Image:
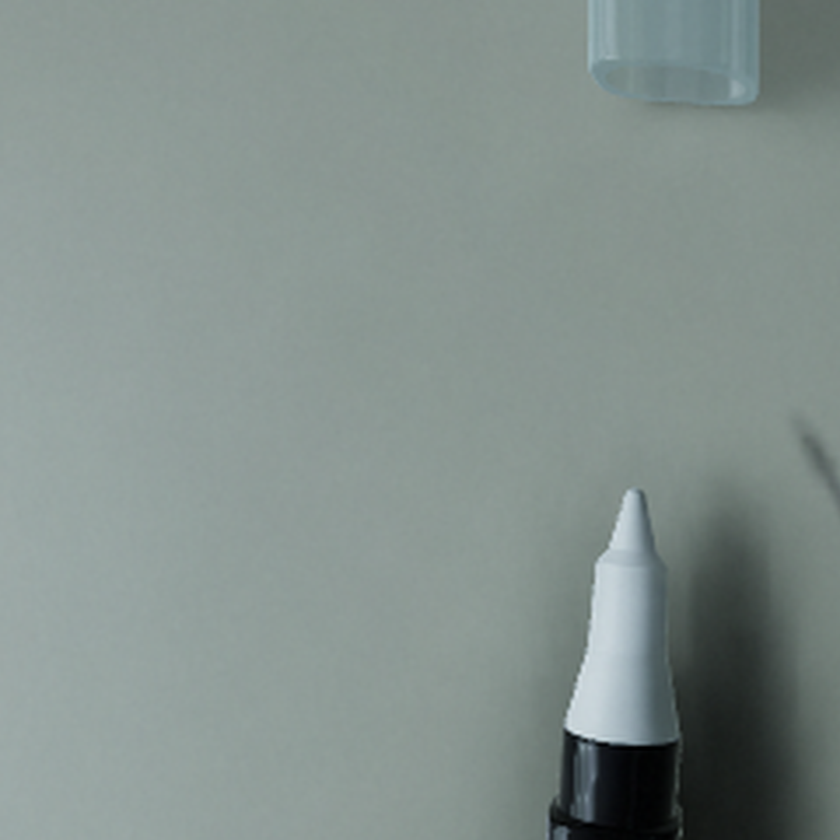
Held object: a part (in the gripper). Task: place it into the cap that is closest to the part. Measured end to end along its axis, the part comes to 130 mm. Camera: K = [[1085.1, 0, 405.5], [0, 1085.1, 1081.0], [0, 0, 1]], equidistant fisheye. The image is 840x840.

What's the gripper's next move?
Swing the part's tail end 4° farther from the camera, pivoting on its leading end. Shift the part 1.5 mm right. Then push it straight in.

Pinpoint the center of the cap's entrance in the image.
x=675, y=83

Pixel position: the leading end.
x=636, y=486

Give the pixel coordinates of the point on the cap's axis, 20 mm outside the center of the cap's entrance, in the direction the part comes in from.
x=666, y=364

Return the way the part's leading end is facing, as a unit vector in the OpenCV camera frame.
[0.00, -0.84, -0.55]

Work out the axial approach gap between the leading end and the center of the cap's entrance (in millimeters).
28.7 mm

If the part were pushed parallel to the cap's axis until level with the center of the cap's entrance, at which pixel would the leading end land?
x=650, y=81
